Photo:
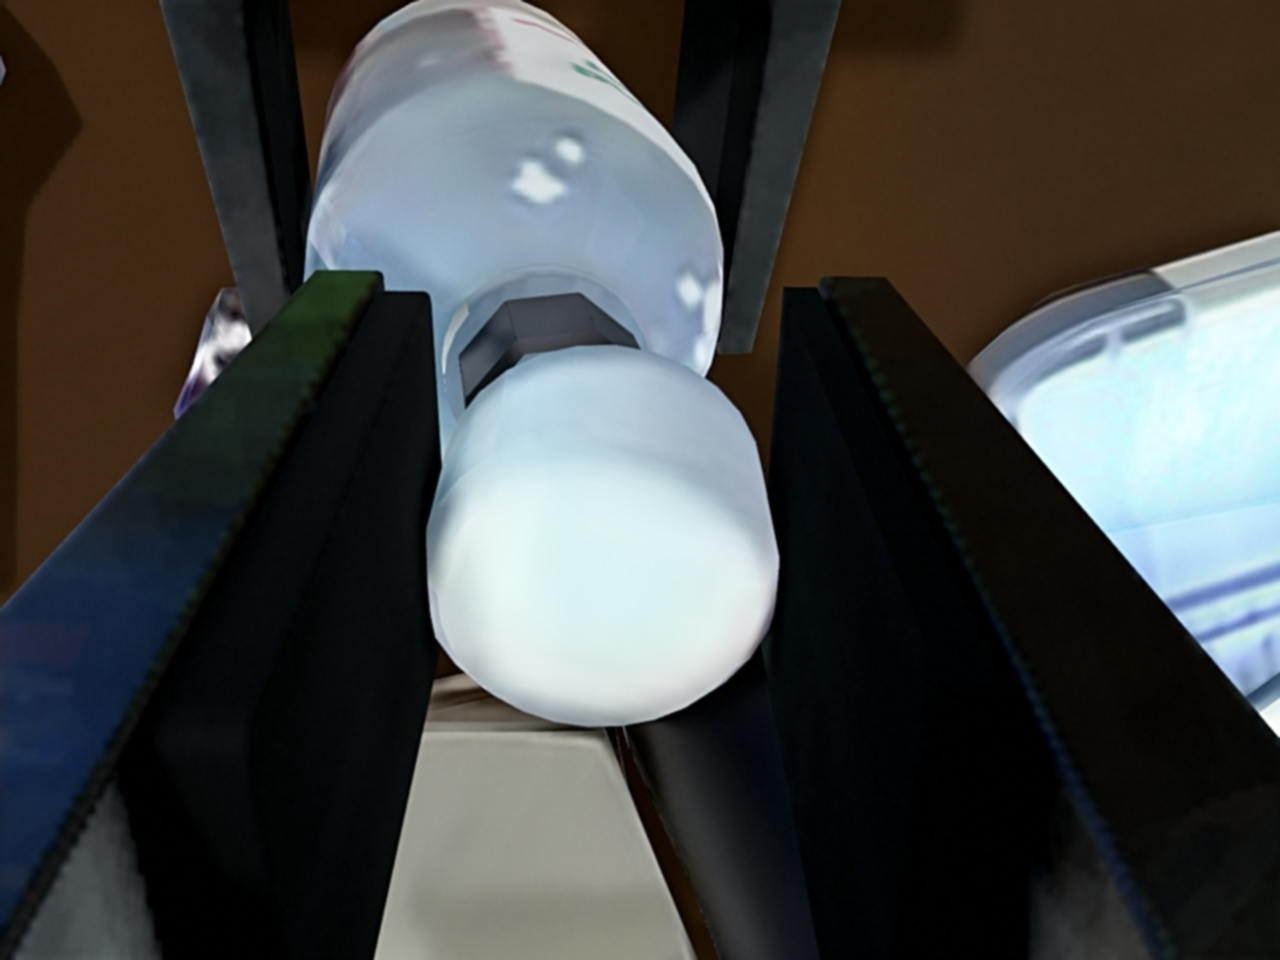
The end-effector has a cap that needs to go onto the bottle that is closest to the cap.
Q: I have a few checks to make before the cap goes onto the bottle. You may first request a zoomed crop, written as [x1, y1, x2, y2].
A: [210, 80, 890, 760]
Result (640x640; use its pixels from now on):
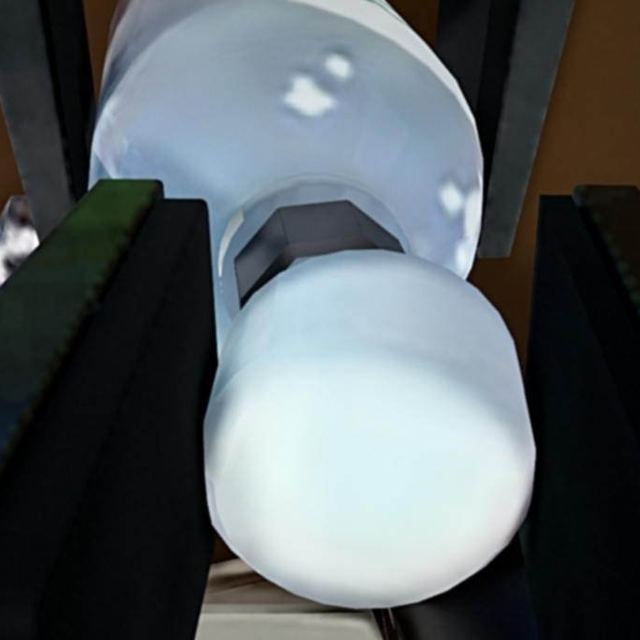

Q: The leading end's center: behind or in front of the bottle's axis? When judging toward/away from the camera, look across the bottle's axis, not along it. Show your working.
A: Leading end at (369, 387), bottle at (333, 323)
Gap along the axis ≈ 20.3 mm
Pushed straight on, it lands at (330, 275)
Its miss has a component of 46.8 px toward the viewer
Scale that way ≈ 10.08 px/mm
Offset = 46.8 / 10.08 = 4.6 mm
So: In front

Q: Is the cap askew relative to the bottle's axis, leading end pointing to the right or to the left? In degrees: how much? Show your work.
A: Leading end at (369, 387)
10 mm back along its center line: (367, 467)
If it were straight, that would be at (395, 462)
The difference has a component of 28.6 px to the left
At about 15.36 px/mm, that's 28.6 / 15.36 = 1.9 mm
Its tail end leans asin(1.9 / 10) = 11° that way, so its leading end points to the right
So: 11° right

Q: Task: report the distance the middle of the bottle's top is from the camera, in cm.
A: 10.2 cm

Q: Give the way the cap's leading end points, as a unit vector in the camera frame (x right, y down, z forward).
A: [-0.01, -0.51, 0.86]

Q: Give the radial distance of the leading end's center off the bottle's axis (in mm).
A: 4.8
